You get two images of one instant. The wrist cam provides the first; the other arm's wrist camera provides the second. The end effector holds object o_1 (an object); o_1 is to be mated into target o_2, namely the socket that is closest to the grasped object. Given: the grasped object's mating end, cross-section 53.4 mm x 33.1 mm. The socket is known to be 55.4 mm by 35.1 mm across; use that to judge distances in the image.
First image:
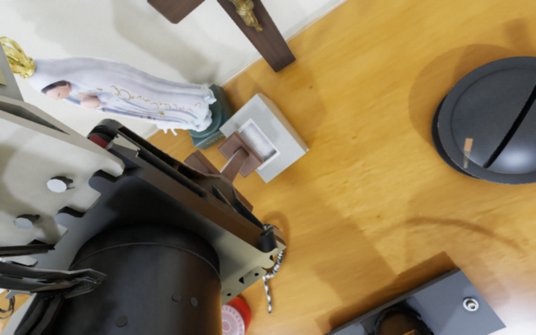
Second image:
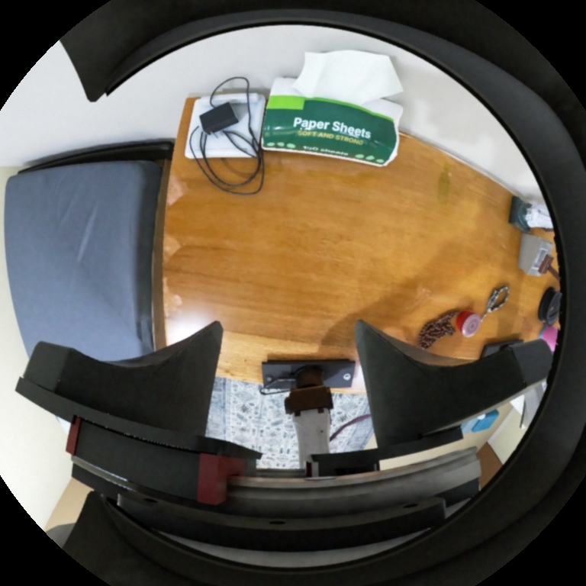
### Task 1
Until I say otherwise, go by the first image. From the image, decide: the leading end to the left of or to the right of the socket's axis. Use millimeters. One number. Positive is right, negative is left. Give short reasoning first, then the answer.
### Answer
Leading end at [241, 153], socket at [255, 144]
Gap along the axis ≈ 25.8 mm
Pushed straight in, it lands at [246, 148]
Its miss has a component of 8.6 px left
Scale that way ≈ 0.7 px/mm
Offset = 8.6 / 0.7 = 12.3 mm
So: -12.3

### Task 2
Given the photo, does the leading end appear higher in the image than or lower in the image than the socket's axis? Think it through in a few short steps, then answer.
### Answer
Leading end at [241, 153], socket at [255, 144]
Gap along the axis ≈ 25.8 mm
Pushed straight in, it lands at [246, 148]
Its miss has a component of 4.1 px toward the bottom of the picture
Scale that way ≈ 0.7 px/mm
Offset = 4.1 / 0.7 = 5.9 mm
So: Lower

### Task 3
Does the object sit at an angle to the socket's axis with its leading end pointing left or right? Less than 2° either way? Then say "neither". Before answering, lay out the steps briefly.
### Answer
Leading end at [241, 153]
50 mm back along its center line: [233, 163]
If it were straight, that would be at [229, 163]
The difference has a component of 3.6 px right
At about 0.85 px/mm, that's 3.6 / 0.85 = 4.2 mm
Its back end leans asin(4.2 / 50) = 5° that way, so its leading end points left
So: Left

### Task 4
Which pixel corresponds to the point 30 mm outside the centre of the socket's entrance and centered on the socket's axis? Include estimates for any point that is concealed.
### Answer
[249, 149]

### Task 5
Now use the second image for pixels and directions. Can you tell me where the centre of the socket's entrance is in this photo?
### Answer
[540, 259]

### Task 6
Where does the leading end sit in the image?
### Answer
[544, 262]

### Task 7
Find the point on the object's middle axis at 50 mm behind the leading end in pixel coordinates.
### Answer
[556, 274]

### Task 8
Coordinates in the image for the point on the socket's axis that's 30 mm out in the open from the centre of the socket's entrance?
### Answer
[546, 265]

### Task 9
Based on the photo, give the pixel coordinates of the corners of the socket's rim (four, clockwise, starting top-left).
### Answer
[540, 249], [546, 250], [538, 268], [532, 267]

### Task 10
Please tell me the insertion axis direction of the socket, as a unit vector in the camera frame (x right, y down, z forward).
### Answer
[0.03, -0.62, 0.79]

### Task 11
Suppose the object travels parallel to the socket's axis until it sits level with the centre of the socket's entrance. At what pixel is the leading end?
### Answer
[538, 257]
